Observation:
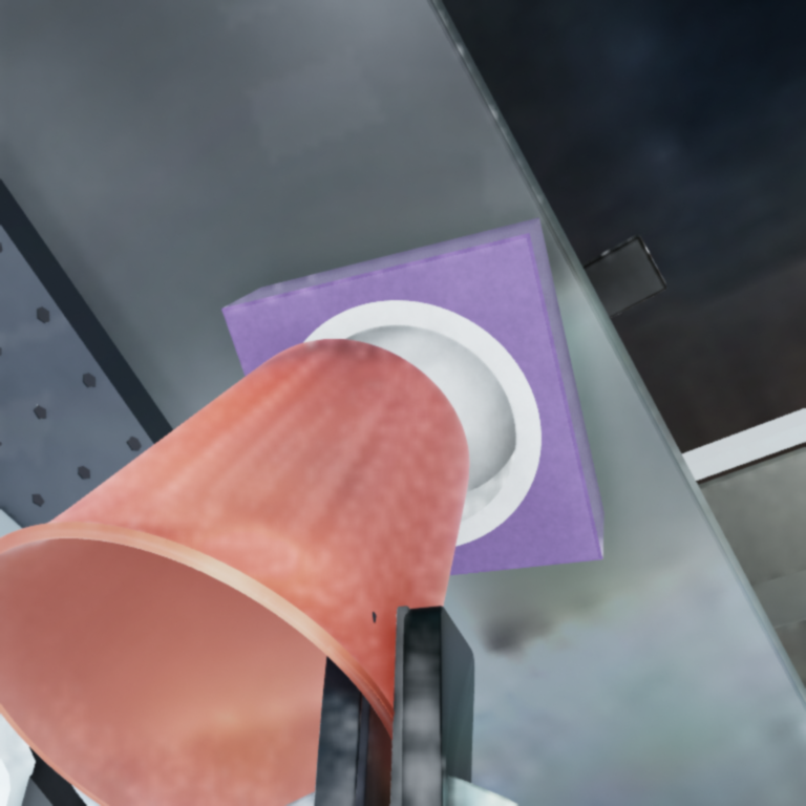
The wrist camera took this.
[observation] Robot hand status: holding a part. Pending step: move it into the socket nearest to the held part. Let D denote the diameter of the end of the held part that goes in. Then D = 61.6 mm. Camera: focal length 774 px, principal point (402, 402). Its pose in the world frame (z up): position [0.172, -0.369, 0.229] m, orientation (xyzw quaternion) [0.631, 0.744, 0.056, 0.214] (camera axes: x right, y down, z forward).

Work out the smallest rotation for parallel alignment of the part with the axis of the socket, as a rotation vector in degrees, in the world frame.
[-2, -11, 0]
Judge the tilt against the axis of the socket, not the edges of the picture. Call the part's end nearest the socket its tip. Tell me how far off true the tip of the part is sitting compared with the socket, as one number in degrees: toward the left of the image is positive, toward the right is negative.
-4°
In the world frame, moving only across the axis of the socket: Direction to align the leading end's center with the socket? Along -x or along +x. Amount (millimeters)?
+x, 9 mm
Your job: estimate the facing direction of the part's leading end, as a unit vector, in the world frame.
[-0.19, 0.04, -0.98]
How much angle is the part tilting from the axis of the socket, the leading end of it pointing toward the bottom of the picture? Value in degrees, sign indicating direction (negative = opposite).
-10
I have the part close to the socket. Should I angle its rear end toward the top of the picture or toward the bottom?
Top
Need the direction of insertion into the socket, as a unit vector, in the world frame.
[0.00, 0.00, -1.00]
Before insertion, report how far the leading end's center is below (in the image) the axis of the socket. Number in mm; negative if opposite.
-10
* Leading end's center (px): (358, 439)
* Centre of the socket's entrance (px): (404, 432)
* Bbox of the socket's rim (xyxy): [300, 325, 515, 529]
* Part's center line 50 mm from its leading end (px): (267, 582)
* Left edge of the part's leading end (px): (254, 424)
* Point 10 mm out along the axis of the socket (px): (395, 447)
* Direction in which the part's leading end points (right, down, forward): [0.30, -0.51, 0.80]
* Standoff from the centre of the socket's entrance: 29 mm
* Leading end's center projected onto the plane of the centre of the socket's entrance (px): (389, 398)
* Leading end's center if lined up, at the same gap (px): (376, 478)
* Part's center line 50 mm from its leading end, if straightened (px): (277, 546)
